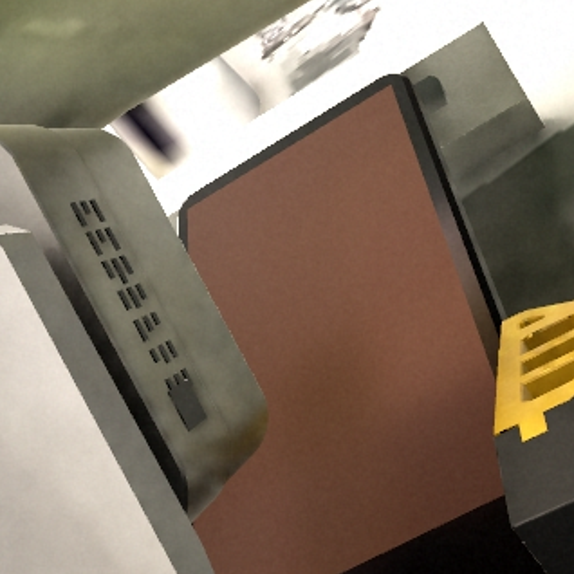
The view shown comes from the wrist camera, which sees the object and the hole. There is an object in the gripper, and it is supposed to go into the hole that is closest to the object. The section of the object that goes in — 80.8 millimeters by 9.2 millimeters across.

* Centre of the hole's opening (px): [325, 158]
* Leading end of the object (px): [292, 143]
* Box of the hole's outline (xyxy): [204, 72, 452, 237]
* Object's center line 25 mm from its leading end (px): [301, 194]
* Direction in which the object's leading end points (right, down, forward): [-0.16, -0.62, 0.77]
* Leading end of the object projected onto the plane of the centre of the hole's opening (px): [292, 141]

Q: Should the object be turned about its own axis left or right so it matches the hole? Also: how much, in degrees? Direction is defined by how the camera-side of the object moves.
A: 0.3° right

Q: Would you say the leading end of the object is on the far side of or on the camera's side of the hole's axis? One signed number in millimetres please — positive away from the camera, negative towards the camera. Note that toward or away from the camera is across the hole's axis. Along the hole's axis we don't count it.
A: -5

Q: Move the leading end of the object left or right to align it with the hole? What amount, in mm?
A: 10 mm right

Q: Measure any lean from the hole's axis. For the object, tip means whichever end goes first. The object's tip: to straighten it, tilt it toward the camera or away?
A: Away, by 10.6°.

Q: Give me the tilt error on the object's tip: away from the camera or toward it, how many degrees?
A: Toward the camera, 10.6°
